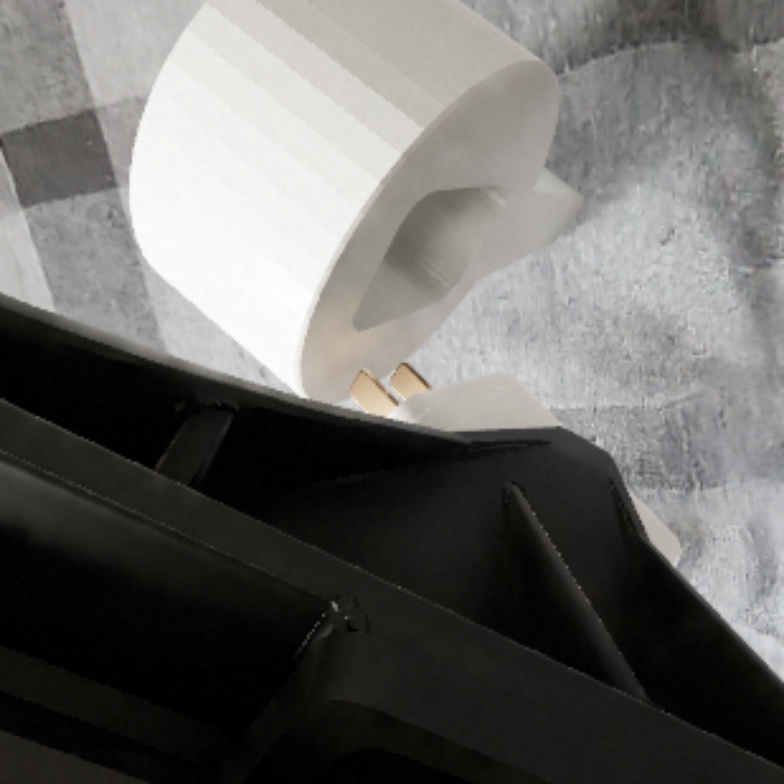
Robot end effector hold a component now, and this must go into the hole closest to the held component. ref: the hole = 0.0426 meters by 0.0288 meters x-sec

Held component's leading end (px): x=377, y=375
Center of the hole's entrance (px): x=435, y=255
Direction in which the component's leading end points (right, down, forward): [-0.66, -0.71, 0.25]
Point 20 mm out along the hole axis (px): x=517, y=321
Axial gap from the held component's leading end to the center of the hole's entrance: 5 mm
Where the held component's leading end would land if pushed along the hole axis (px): x=358, y=359
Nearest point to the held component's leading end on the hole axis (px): x=455, y=271
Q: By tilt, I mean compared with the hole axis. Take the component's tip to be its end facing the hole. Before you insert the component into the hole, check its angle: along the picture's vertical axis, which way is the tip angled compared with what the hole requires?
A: Up
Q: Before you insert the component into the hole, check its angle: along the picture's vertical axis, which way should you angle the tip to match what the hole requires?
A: Down
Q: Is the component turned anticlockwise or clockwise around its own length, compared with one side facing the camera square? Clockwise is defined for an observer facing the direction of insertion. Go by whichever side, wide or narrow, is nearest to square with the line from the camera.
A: Anticlockwise
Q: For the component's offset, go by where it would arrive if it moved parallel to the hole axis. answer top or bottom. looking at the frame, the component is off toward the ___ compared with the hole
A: bottom
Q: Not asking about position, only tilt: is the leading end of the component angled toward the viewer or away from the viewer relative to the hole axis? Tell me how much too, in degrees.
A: Away, 7°
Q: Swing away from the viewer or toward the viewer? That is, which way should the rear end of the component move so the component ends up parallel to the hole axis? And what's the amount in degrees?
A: Away, 7°
